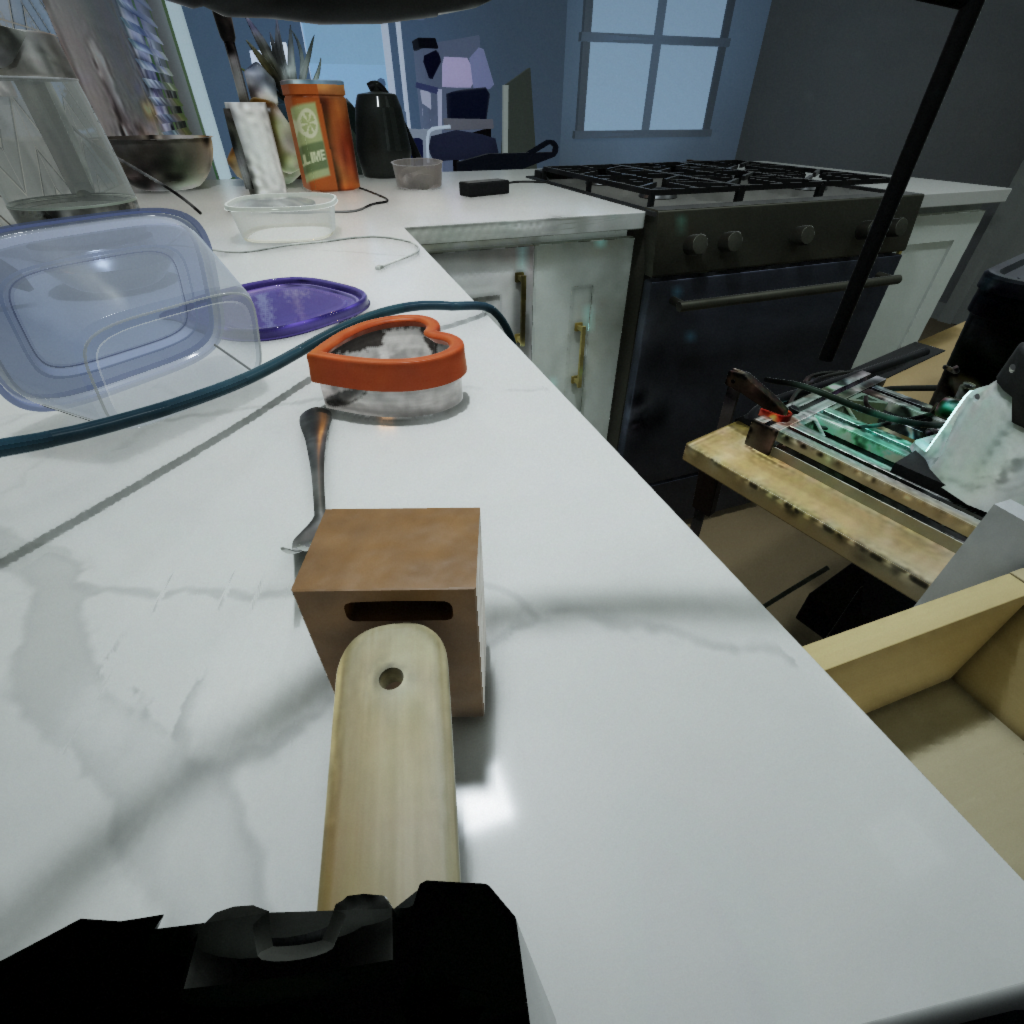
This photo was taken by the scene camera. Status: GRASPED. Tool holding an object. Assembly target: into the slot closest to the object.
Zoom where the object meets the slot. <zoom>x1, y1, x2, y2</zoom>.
<zoom>240, 560, 600, 920</zoom>
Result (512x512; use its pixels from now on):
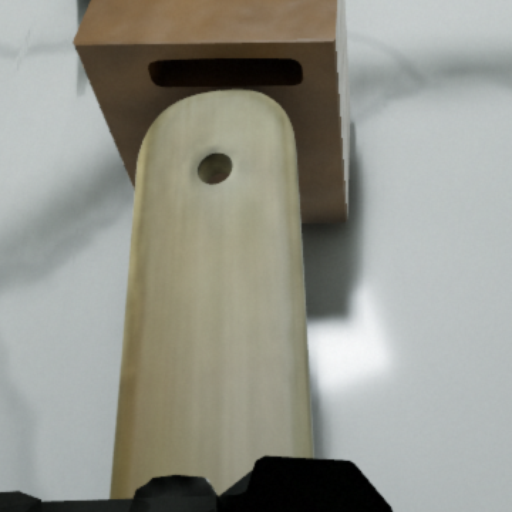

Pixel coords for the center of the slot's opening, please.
(226, 72)

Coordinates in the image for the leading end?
(218, 96)

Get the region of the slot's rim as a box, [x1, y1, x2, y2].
[147, 58, 303, 87]

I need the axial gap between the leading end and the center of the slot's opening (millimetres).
3

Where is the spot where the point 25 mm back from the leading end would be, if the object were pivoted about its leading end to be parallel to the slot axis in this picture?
(194, 216)

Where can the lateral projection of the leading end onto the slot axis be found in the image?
(223, 84)

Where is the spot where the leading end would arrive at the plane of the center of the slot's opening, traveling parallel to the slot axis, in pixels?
(221, 85)

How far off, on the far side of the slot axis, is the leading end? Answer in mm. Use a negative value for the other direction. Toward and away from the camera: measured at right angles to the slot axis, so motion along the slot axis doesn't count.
4

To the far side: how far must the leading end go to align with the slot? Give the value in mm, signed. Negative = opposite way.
-4

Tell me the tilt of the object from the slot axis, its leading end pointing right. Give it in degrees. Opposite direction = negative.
-8

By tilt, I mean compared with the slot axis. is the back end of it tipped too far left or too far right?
right

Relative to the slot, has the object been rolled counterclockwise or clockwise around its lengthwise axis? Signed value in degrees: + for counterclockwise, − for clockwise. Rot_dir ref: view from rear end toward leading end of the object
0

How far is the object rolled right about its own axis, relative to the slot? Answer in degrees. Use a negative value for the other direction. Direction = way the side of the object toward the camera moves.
0
